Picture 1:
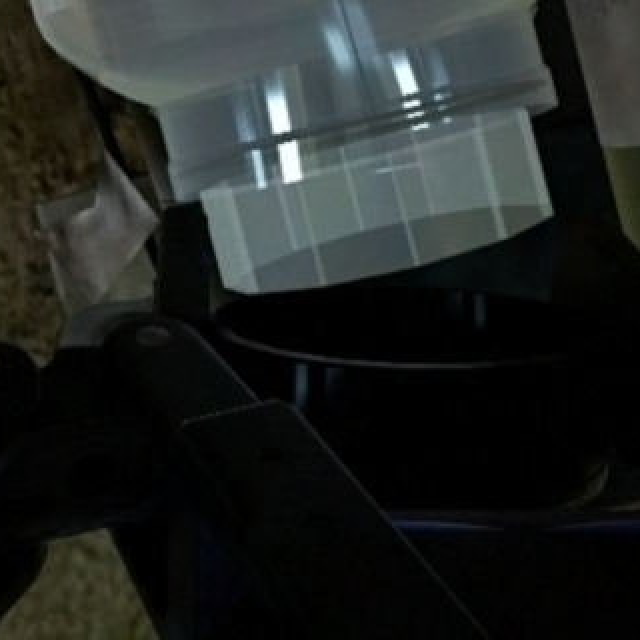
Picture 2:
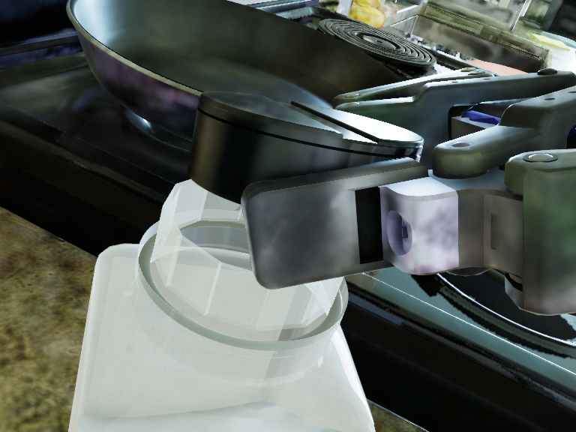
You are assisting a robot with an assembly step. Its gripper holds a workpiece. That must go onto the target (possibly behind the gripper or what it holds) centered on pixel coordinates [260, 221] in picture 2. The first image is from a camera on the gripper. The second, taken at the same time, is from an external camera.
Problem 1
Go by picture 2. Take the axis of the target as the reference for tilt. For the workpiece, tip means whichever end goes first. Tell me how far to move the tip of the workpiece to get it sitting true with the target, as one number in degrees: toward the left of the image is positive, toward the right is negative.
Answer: 6°
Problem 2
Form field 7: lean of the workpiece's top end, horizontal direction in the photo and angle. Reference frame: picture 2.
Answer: Left, 6°
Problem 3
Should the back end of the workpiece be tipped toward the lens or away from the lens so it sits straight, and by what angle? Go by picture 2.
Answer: Toward the lens, 13°
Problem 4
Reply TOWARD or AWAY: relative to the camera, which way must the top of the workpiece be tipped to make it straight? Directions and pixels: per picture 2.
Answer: TOWARD
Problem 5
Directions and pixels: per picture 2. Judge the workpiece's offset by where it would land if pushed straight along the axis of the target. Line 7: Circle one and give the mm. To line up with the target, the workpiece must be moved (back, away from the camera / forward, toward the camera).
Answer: Forward, toward the camera, 3.6 mm
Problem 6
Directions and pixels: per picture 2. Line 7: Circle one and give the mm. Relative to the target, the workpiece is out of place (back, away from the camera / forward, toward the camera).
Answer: Back, away from the camera, 3.6 mm
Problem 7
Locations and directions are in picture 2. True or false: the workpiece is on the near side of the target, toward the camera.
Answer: False
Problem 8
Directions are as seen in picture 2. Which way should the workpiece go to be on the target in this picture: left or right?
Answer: left
